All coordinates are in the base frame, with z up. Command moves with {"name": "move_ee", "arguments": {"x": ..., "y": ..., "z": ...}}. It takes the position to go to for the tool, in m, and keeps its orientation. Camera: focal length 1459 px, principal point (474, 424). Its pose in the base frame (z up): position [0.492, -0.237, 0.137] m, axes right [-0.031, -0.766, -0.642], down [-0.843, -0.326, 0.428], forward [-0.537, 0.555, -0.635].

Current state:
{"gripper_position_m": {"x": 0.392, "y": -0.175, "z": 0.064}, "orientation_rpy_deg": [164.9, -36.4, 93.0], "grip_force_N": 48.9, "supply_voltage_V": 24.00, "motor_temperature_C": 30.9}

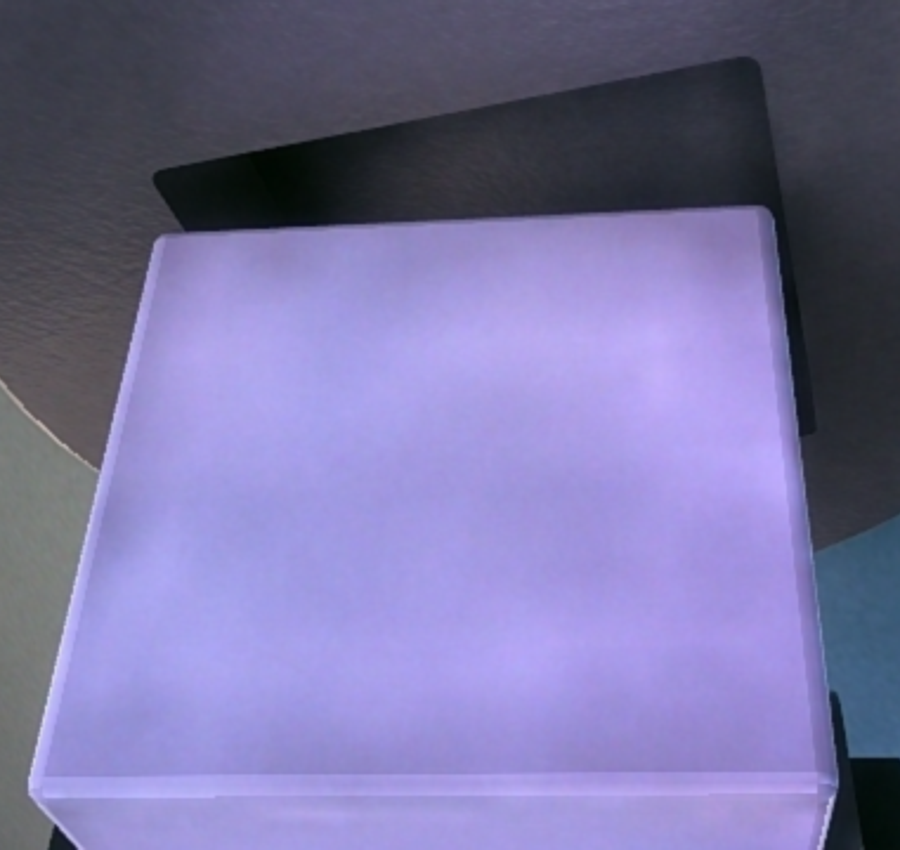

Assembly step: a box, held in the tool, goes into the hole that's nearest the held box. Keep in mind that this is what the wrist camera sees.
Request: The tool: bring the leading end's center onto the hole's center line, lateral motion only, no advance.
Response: {"name": "move_ee", "arguments": {"x": 0.395, "y": -0.178, "z": 0.063}}
